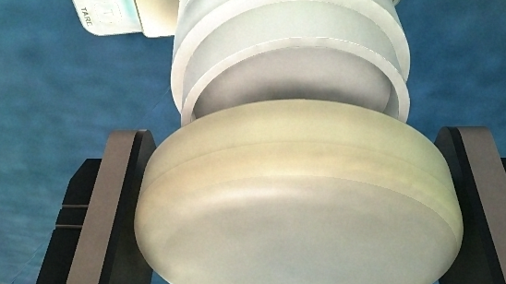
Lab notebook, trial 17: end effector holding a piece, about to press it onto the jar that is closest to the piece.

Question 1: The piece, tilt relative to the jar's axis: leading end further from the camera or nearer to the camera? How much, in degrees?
0 deg

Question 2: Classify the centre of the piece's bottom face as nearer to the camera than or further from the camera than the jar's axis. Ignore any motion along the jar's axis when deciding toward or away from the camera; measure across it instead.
Further

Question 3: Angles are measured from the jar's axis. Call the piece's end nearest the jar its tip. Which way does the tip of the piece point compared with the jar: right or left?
Right

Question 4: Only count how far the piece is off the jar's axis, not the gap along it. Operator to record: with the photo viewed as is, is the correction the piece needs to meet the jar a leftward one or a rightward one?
Rightward

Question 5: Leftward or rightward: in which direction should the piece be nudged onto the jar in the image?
Rightward
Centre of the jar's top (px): x=292, y=127
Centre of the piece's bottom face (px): x=290, y=199
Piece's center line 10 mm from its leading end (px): x=291, y=248
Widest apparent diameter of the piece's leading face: 306 px
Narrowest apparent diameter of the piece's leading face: 165 px
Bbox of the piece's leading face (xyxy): [144, 97, 450, 261]
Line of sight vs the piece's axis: 58 deg
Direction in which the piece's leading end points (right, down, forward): [0.08, -0.80, 0.60]
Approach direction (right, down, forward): [0.00, -0.79, 0.62]

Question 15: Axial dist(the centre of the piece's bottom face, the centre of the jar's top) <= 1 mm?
No
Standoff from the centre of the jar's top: 13.6 mm
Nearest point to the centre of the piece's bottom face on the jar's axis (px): x=300, y=184
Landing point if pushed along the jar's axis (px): x=284, y=143
